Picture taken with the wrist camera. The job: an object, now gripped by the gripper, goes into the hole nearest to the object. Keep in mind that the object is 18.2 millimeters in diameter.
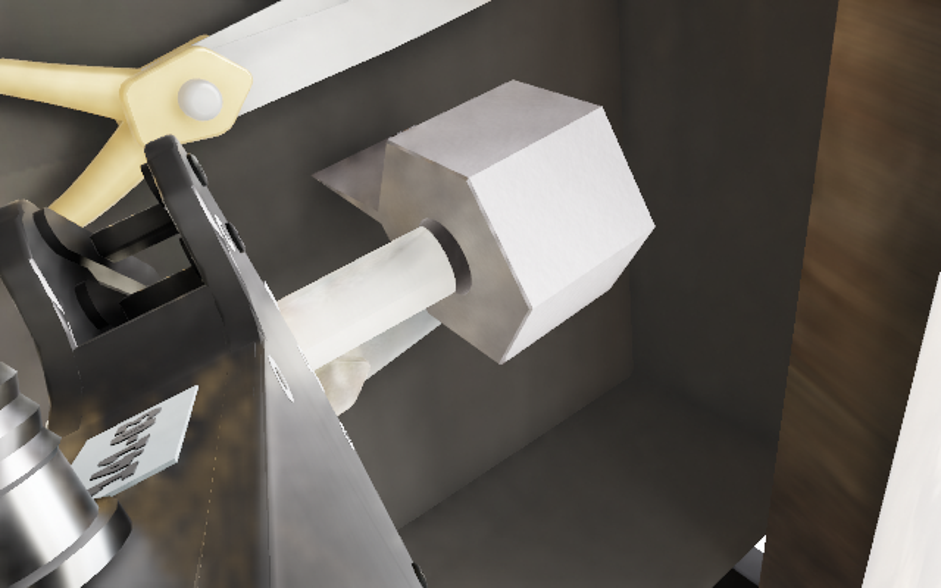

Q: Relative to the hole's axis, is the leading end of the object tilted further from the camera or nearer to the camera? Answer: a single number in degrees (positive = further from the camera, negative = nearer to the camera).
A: -10
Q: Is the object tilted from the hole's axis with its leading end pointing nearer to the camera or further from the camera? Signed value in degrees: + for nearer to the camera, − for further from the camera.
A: 10
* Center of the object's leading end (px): [437, 259]
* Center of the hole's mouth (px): [444, 257]
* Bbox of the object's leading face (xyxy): [418, 226, 457, 291]
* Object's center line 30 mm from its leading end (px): [329, 317]
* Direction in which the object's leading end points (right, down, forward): [0.84, -0.47, 0.27]
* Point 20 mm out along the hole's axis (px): [378, 295]
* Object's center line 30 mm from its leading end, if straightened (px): [335, 319]
